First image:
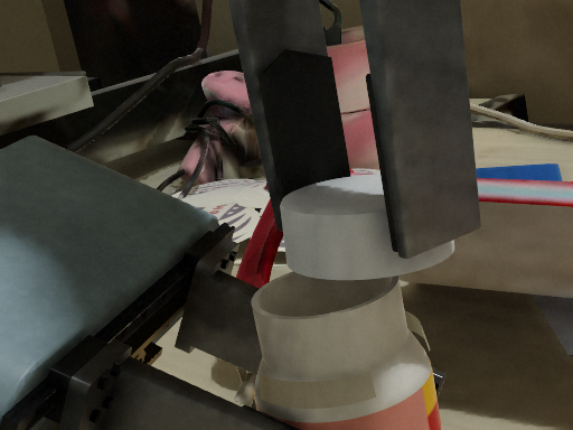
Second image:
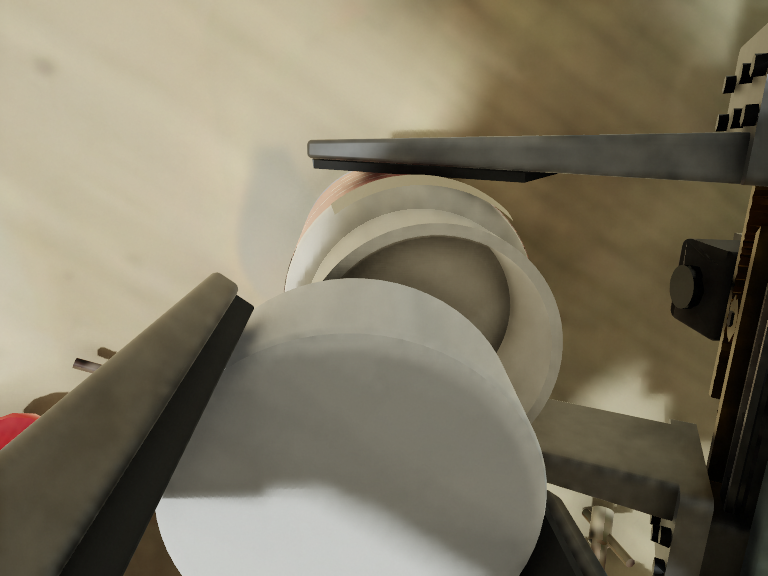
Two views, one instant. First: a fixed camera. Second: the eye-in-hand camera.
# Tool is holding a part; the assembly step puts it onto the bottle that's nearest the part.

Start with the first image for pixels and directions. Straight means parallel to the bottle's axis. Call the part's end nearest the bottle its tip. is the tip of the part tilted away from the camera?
no
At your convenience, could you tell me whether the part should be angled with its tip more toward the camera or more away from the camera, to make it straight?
Away
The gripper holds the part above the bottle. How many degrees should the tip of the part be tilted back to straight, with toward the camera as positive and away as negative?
-2.2°
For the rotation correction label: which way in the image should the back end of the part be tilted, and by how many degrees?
Left, 5.0°
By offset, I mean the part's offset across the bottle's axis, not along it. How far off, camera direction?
5.1 mm too far from the camera.
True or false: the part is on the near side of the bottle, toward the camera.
False
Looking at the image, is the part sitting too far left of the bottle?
No
